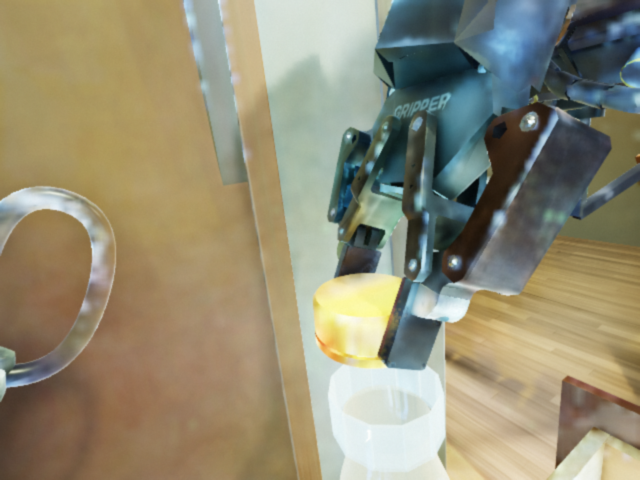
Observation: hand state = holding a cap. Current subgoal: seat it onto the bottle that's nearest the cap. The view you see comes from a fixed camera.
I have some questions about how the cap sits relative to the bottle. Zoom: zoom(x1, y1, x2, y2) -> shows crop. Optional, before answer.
zoom(290, 230, 540, 480)
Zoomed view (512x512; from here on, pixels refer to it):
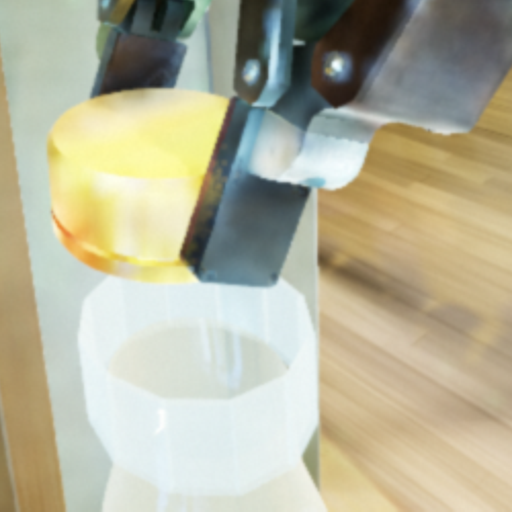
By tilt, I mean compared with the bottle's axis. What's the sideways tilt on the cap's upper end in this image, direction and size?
Right, 2°
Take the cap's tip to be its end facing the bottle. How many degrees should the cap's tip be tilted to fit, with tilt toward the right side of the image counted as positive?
2°
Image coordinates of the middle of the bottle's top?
(192, 316)
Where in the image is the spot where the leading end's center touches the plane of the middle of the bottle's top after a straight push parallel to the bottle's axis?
(163, 240)
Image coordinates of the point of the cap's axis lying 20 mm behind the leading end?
(157, 142)
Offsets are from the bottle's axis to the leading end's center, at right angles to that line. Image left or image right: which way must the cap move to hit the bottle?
Image right
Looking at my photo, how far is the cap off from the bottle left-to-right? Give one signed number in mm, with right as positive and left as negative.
-5 mm
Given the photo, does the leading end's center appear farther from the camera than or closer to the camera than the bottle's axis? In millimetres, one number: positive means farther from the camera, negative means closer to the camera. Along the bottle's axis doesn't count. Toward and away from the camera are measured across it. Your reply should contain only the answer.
28
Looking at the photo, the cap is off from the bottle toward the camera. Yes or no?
No
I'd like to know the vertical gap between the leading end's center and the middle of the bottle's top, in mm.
6 mm
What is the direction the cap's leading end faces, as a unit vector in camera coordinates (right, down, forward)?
[0.08, 0.96, 0.26]
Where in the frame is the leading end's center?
(161, 218)
